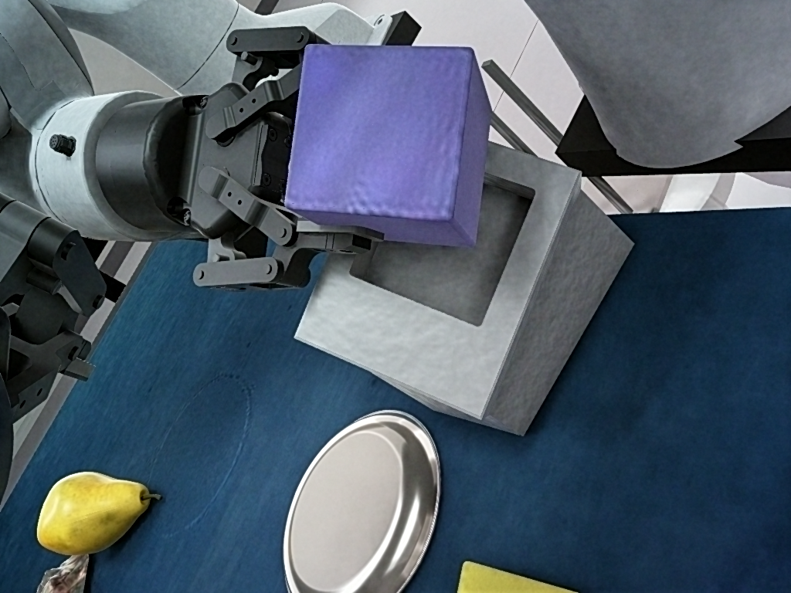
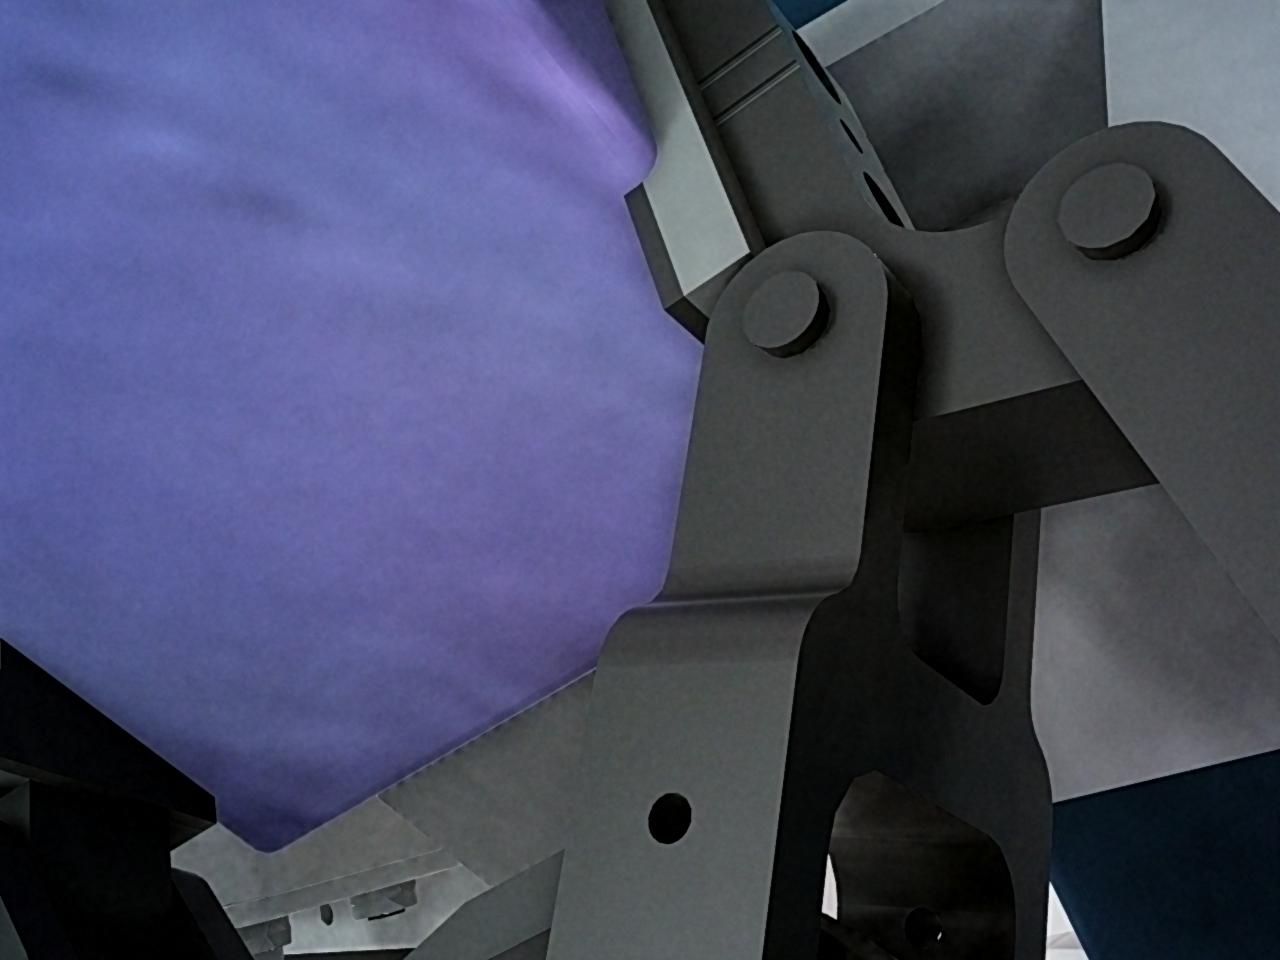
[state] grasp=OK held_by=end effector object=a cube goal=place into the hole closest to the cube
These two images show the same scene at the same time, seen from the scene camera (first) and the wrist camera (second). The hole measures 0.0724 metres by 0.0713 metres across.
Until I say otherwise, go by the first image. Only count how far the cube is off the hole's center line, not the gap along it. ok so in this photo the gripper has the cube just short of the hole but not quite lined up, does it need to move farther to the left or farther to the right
farther to the right

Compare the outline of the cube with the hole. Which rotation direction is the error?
Counterclockwise

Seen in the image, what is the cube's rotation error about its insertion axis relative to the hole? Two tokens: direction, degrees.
anticlockwise 15

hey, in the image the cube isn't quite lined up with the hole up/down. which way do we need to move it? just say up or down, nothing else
down

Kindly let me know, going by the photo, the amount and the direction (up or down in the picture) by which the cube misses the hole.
Up, 30.8 mm
